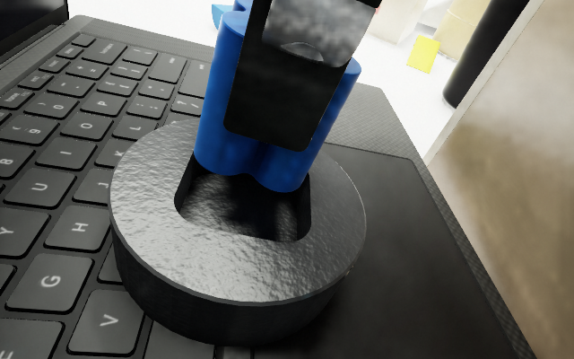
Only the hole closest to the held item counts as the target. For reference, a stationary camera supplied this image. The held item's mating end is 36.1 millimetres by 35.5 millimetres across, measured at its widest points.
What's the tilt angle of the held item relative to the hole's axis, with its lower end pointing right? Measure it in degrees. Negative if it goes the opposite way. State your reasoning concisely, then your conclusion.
Lower end at [253, 148]
10 mm back along its center line: [261, 125]
If it were straight, that would be at [259, 124]
The difference has a component of 2.5 px right
At about 3.12 px/mm, that's 2.5 / 3.12 = 0.8 mm
Its upper end leans asin(0.8 / 10) = 5° that way, so its lower end points left
Final answer: -5
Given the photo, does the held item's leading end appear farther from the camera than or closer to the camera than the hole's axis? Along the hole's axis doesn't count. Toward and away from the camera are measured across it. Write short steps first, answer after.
Lower end at [253, 148], hole at [249, 185]
Gap along the axis ≈ 3.9 mm
Pushed straight in, it lands at [251, 157]
Its miss has a component of 27.4 px farther from the camera
Scale that way ≈ 1.93 px/mm
Offset = 27.4 / 1.93 = 14.2 mm
Final answer: farther
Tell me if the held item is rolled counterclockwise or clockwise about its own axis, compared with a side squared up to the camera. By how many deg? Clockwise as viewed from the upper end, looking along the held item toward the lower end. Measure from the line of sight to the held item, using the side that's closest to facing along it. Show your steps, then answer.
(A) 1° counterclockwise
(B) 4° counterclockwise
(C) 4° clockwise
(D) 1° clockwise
Across its lower end, its midline runs from [201, 132] to [302, 164]
Square to the camera, that would run from [202, 130] to [302, 166]
So it's rolled about 4° counterclockwise
Final answer: B
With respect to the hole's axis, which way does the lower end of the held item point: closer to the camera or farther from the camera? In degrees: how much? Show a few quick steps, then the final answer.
If it were straight, the held item would be seen about 54° from end-on
It's seen about 53° from end-on
Its upper end leans 54 - 53 = 1° closer to the camera, so its lower end points farther from the camera
Final answer: 1° farther
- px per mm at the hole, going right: 3.2
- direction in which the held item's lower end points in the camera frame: [-0.33, 0.70, 0.63]
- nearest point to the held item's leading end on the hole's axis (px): [251, 176]
